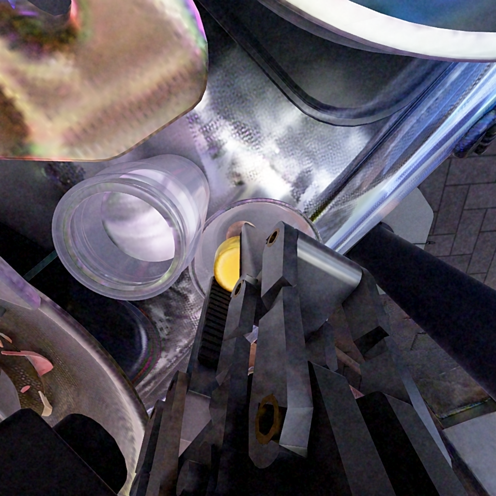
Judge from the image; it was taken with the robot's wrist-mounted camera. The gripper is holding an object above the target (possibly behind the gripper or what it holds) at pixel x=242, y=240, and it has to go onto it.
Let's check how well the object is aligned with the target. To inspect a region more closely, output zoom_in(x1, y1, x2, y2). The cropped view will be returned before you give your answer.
zoom_in(190, 200, 290, 300)
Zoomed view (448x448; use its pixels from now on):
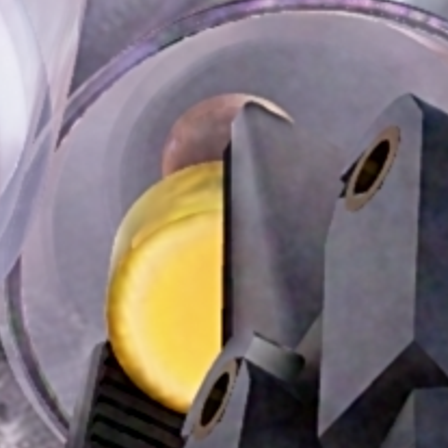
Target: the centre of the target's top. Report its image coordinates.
x=236, y=181
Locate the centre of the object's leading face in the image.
x=225, y=265
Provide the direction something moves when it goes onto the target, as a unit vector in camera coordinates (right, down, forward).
[-0.06, -0.39, 0.92]
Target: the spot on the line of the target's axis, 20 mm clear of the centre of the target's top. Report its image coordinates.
x=242, y=230
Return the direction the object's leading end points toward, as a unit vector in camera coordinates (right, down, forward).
[-0.08, -0.44, 0.90]
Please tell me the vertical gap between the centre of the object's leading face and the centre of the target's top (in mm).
31.7 mm
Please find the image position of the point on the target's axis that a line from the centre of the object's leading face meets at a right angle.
x=245, y=263
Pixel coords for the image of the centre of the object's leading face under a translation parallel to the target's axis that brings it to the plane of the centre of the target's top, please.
x=219, y=183
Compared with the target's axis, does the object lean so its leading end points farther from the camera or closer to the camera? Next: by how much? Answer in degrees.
Closer, 3 degrees
